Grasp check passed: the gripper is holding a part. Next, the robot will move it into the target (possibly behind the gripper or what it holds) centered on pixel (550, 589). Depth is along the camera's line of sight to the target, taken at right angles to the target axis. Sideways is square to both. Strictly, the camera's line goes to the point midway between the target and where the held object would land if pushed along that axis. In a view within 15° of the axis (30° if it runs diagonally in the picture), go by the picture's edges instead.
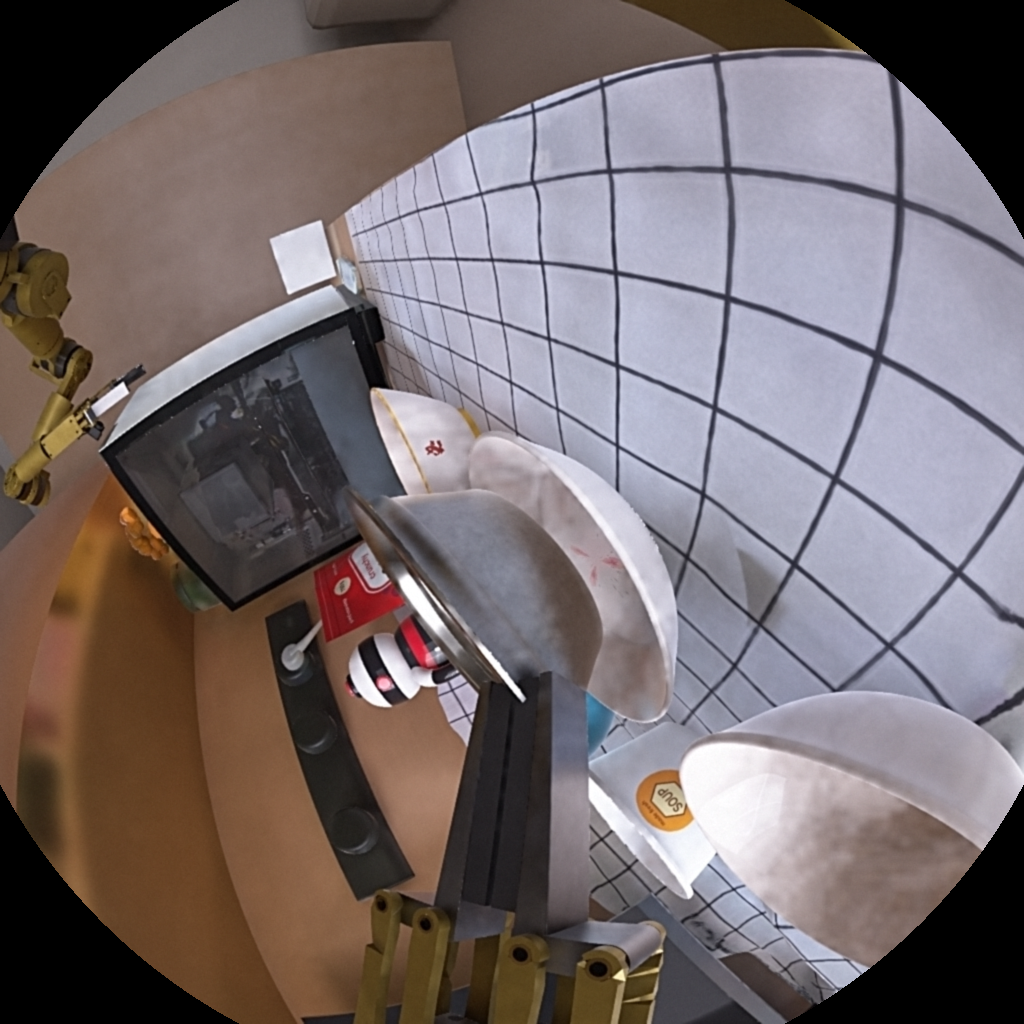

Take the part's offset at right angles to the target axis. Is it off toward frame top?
Yes
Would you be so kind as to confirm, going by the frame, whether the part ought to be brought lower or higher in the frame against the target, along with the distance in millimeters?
Lower, 13 mm
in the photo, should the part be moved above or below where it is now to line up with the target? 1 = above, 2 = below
2
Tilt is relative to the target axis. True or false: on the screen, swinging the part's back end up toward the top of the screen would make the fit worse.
False
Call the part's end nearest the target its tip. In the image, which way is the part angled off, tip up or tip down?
Tip up
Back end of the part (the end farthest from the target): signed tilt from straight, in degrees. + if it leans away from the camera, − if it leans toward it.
-4°
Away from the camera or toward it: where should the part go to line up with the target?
Away from it
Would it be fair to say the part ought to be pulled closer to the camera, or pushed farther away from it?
pushed
